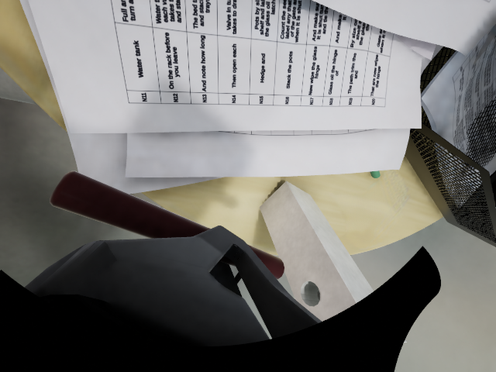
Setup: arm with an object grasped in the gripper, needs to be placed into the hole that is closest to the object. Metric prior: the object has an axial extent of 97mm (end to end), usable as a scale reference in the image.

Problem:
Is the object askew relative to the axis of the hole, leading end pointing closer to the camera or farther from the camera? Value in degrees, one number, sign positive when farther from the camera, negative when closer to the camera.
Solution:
2

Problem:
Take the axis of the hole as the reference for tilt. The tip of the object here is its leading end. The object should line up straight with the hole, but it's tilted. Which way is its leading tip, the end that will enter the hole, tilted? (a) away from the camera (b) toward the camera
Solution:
a
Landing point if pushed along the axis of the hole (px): [315, 277]
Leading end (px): [277, 268]
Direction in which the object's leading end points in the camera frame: [0.70, 0.44, 0.56]
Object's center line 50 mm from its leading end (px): [198, 238]
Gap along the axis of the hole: 35 mm

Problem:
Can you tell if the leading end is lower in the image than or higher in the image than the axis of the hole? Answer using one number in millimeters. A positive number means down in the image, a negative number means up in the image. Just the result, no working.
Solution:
-10

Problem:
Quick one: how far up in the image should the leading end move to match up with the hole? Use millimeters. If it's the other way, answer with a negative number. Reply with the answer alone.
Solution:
-10

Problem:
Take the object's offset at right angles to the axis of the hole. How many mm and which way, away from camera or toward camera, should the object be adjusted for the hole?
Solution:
3 mm away from the camera.

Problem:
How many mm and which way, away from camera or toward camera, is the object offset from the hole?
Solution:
3 mm toward the camera.
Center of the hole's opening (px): [310, 293]

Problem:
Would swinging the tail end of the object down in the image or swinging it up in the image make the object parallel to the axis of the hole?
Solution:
Down

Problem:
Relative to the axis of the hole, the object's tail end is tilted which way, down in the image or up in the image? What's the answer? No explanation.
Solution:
Up
